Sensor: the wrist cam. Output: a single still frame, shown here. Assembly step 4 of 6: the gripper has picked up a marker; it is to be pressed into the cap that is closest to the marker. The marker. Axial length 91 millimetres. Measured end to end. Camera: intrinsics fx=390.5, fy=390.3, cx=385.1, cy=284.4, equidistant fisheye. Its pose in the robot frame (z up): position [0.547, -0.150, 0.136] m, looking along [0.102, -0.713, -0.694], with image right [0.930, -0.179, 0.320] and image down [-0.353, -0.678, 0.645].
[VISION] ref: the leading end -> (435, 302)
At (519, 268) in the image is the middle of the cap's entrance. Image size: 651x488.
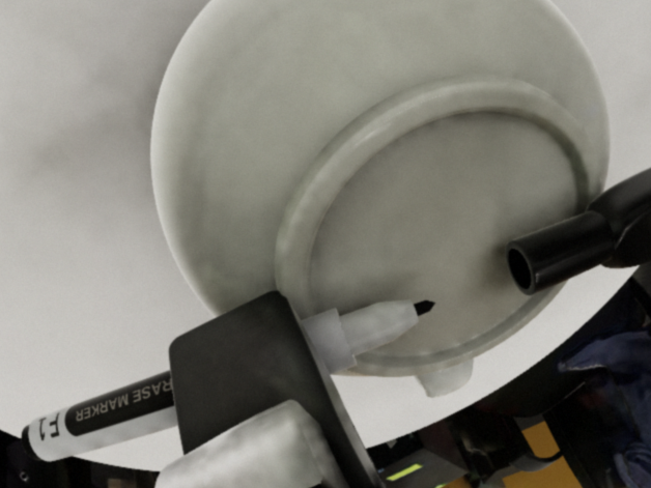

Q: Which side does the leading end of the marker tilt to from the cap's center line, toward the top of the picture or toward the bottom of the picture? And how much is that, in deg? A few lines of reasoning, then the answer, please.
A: Leading end at (435, 302)
50 mm back along its center line: (169, 398)
If it were straight, that would be at (171, 399)
The difference has a component of 0.9 px toward the top of the picture
At about 5.62 px/mm, that's 0.9 / 5.62 = 0.2 mm
Its rear end leans asin(0.2 / 50) = 0° that way
Final answer: 0 deg
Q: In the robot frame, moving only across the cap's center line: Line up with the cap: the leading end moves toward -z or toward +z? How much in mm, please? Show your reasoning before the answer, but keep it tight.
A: Move toward the bottom of the picture ≈ -0.1 mm, along [-0.01, -0.63, 0.78]
Move further from the camera ≈ -2.5 mm, along [0.00, -0.78, -0.63]
z: -0.1 × 0.78 + -2.5 × -0.63 = 1.5 mm
Final answer: +z, 1.5 mm
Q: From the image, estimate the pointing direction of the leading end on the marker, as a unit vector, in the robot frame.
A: [1.00, -0.01, 0.00]
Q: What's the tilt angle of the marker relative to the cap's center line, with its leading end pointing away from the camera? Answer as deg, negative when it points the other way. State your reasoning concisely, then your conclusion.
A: If it were straight, the marker would be seen about 78° from end-on
It's seen about 78° from end-on
Its rear end leans 78 - 78 = 0°
Final answer: 0
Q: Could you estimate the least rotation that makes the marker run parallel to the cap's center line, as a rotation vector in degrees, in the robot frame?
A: [0, 0, 1]
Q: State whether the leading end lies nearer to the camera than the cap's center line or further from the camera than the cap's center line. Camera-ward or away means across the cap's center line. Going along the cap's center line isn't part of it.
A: further
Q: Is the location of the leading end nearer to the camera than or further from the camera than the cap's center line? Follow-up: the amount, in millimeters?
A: further, 2.5 mm
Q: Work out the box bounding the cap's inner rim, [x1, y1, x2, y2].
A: [508, 248, 531, 288]
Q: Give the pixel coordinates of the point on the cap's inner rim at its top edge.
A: (511, 248)
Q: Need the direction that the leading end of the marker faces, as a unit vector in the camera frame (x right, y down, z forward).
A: [0.93, -0.34, 0.11]
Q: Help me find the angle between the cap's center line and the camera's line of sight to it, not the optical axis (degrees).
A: 65 deg
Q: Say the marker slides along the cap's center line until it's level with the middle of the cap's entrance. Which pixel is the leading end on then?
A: (514, 271)
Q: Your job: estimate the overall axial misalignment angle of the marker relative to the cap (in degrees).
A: 1 deg
